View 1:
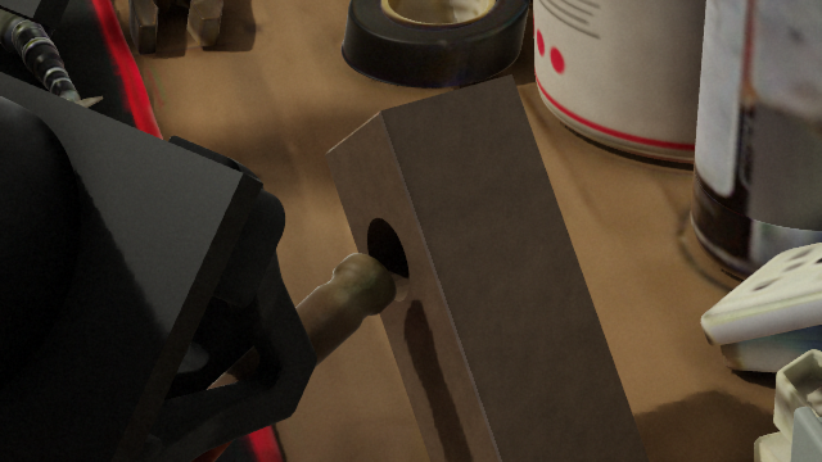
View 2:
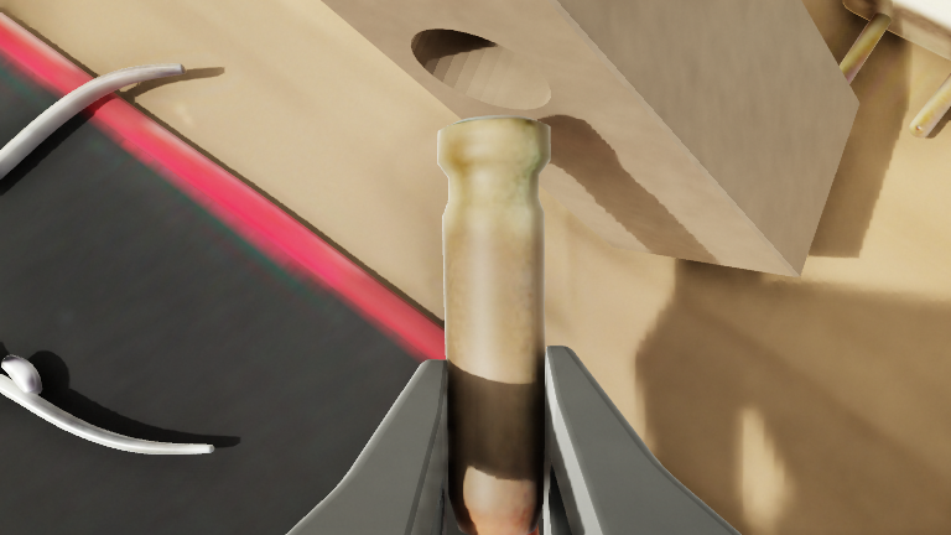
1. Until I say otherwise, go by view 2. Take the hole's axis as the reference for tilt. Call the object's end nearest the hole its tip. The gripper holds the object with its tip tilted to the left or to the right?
The tip is tilted to the left.
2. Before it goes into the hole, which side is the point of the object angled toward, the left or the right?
It's angled toward the left.
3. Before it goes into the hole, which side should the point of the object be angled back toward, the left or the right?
It should be angled back toward the right.
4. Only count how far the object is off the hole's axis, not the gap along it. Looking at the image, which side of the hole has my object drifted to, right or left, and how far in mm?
Right, 4.3 mm
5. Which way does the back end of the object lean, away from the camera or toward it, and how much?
Away from the camera, 7 degrees.
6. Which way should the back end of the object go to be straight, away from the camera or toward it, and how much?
Toward the camera, 7 degrees.
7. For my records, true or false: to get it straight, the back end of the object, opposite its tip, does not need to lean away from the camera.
True
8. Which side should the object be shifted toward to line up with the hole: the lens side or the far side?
the far side
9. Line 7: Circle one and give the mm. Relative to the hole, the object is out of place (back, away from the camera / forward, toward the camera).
Forward, toward the camera, 0.8 mm
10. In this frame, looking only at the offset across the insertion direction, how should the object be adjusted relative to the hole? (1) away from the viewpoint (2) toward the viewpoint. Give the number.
1
